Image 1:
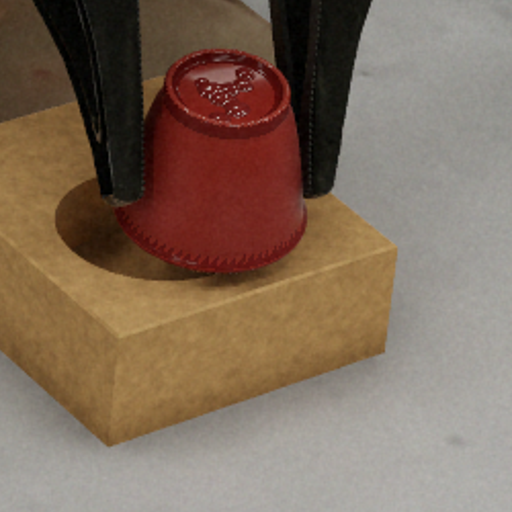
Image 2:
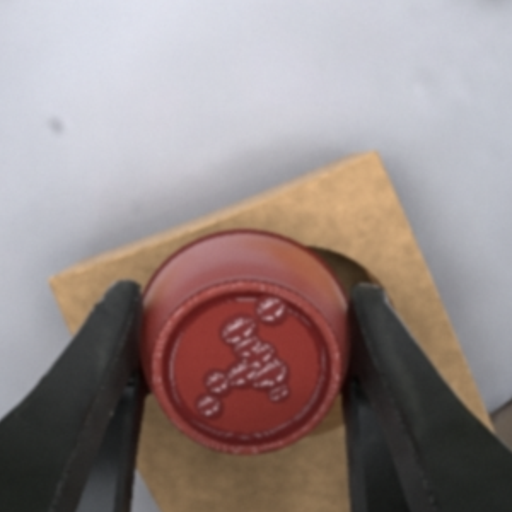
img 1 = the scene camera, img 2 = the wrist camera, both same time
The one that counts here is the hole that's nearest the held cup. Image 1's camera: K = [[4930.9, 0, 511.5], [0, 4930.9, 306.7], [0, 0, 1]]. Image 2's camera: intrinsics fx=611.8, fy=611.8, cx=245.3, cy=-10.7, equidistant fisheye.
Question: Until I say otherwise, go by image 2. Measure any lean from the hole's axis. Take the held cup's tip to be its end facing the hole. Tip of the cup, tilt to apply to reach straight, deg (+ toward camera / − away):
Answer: 6°
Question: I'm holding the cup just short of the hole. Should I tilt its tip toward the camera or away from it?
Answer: Toward the camera.
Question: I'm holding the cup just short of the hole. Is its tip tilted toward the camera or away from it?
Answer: Away from the camera.
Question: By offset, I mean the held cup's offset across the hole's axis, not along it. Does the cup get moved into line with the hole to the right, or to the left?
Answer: right
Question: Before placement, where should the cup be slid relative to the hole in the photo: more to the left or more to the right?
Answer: It should be slid more to the right.
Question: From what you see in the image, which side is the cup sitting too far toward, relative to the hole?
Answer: The left
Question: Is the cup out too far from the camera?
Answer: No
